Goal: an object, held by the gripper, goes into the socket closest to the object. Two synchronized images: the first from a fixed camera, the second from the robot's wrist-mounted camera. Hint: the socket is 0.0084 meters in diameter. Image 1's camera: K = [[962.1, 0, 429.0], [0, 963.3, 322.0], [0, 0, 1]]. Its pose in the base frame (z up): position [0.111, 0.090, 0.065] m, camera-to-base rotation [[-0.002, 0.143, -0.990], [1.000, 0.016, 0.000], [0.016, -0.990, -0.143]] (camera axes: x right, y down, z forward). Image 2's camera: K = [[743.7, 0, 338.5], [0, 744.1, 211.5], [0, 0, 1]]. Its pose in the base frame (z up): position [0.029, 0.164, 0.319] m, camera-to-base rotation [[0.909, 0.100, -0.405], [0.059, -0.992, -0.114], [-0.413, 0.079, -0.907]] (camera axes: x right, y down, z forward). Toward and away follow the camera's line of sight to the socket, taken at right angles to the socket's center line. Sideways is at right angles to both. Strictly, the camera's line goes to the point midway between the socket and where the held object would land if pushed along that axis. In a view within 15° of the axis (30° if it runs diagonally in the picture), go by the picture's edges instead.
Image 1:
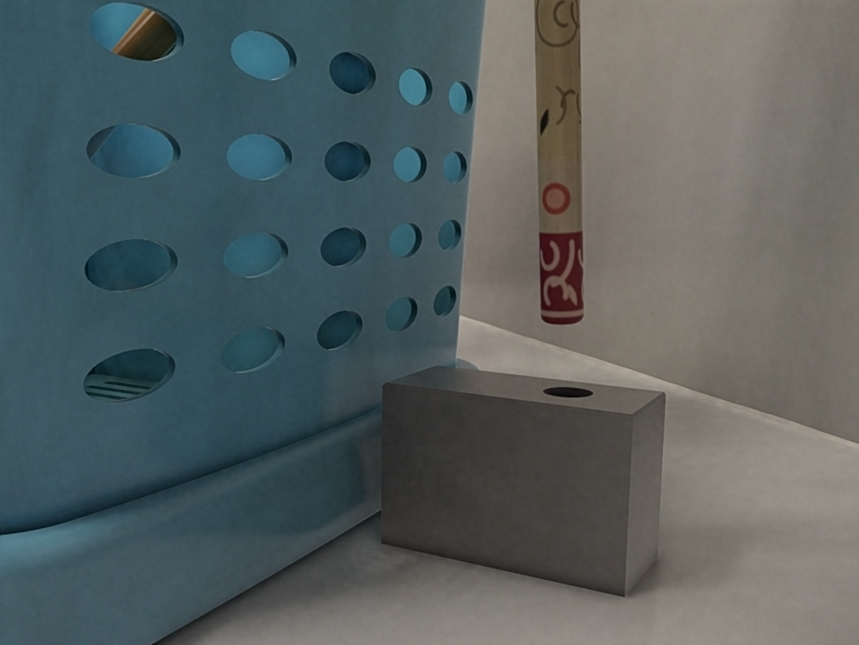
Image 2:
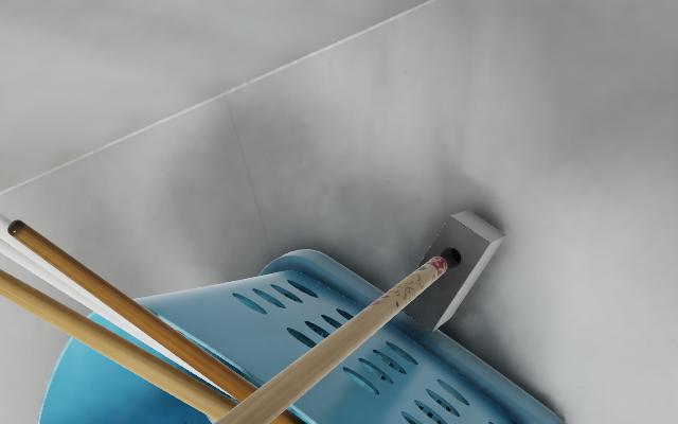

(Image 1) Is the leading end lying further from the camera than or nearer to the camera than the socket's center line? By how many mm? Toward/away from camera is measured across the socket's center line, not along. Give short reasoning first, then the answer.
Image 1: leading end at [562, 322], socket at [568, 392]
Image 2: leading end at [438, 264], socket at [450, 258]
Let g be the gap along the axis, d the offset away from image 1's camera, and s the offset to the right in image 1
s ≈ -1.4 mm
In image 1 it looks 11.8 mm out along the axis: 0.98 g + 0.21 d = 11.8
In image 2 it looks 5.2 mm out along the axis: 0.31 g + 0.72 d - 0.62 s = 5.2
Solving: g = 11.8 mm, d = 0.9 mm
Answer: 0.9 mm further
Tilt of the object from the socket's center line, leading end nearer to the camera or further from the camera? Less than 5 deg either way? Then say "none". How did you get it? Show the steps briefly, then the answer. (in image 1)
If it were straight, the object would be seen about 82° from end-on
It's seen about 79° from end-on
Its back end leans 82 - 79 = 3° nearer to the camera, so its leading end points further from the camera
Answer: none
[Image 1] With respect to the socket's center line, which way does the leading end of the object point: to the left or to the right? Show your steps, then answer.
Leading end at [562, 322]
50 mm back along its center line: [557, 16]
If it were straight, that would be at [573, 18]
The difference has a component of 15.8 px to the left
At about 6.24 px/mm, that's 15.8 / 6.24 = 2.5 mm
Its back end leans asin(2.5 / 50) = 3° that way, so its leading end points to the right
Answer: right
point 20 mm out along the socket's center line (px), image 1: [572, 275]
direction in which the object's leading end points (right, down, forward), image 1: [0.04, 0.98, 0.18]
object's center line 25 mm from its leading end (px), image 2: [421, 279]
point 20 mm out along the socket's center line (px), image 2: [436, 265]
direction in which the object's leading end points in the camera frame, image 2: [0.38, -0.14, 0.92]
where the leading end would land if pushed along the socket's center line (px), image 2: [447, 260]
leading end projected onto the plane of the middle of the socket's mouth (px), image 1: [559, 390]
